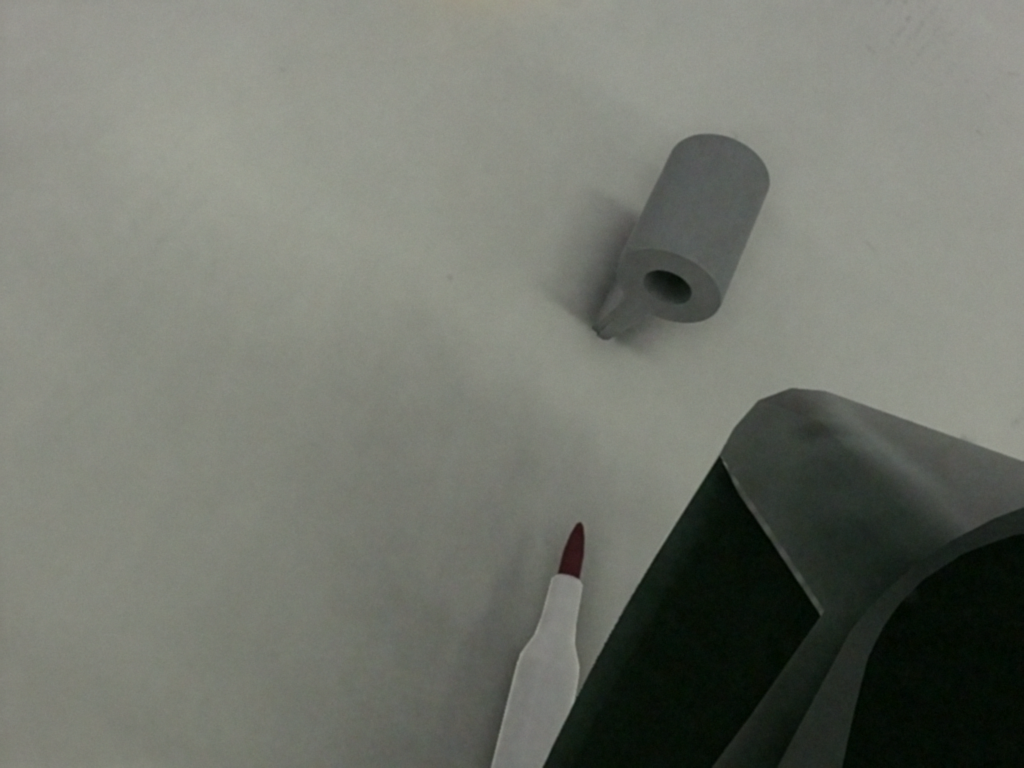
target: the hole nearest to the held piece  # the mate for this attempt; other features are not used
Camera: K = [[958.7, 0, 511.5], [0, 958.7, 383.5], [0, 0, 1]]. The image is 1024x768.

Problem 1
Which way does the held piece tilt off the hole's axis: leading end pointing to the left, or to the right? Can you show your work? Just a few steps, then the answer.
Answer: Leading end at [580, 522]
30 mm back along its center line: [535, 725]
If it were straight, that would be at [497, 710]
The difference has a component of 40.9 px to the right
At about 7.41 px/mm, that's 40.9 / 7.41 = 5.5 mm
Its rear end leans asin(5.5 / 30) = 11° that way, so its leading end points to the left
Answer: Left

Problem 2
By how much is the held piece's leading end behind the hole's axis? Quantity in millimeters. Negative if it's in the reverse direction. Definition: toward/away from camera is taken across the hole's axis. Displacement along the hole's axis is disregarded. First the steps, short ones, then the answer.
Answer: Leading end at [580, 522], hole at [667, 287]
Gap along the axis ≈ 39.0 mm
Pushed straight in, it lands at [667, 324]
Its miss has a component of 33.8 px away from the viewer
Scale that way ≈ 3.52 px/mm
Offset = 33.8 / 3.52 = 9.6 mm
Answer: 9.6

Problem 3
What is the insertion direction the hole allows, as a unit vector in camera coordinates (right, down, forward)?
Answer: [0.41, -0.79, 0.45]
